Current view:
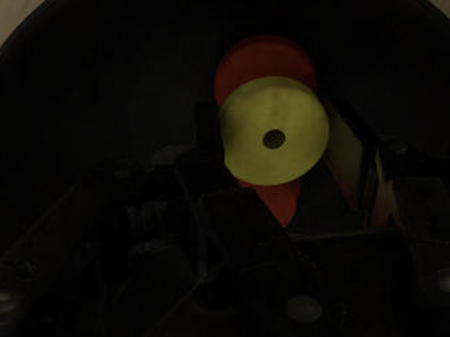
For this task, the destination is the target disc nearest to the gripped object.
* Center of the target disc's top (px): (266, 91)
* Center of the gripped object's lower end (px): (269, 125)
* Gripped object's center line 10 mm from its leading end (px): (274, 139)
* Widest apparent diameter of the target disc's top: 100 px
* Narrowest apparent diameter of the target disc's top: 92 px
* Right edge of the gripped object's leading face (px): (322, 115)
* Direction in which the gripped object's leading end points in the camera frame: [-0.04, -0.35, 0.93]
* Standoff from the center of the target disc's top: 13.2 mm
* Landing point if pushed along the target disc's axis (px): (267, 108)
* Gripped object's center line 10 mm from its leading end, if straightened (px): (270, 139)
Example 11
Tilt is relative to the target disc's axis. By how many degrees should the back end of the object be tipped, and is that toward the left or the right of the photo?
7.8°, toward the left.
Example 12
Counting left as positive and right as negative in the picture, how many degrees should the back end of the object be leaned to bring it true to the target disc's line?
7.8°
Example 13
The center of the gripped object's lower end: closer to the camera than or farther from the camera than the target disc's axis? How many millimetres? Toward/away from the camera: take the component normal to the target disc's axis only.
Farther, 6.7 mm
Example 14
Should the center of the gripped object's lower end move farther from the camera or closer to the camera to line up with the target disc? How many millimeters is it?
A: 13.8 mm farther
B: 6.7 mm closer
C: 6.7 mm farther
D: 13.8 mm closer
B
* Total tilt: 8.1°
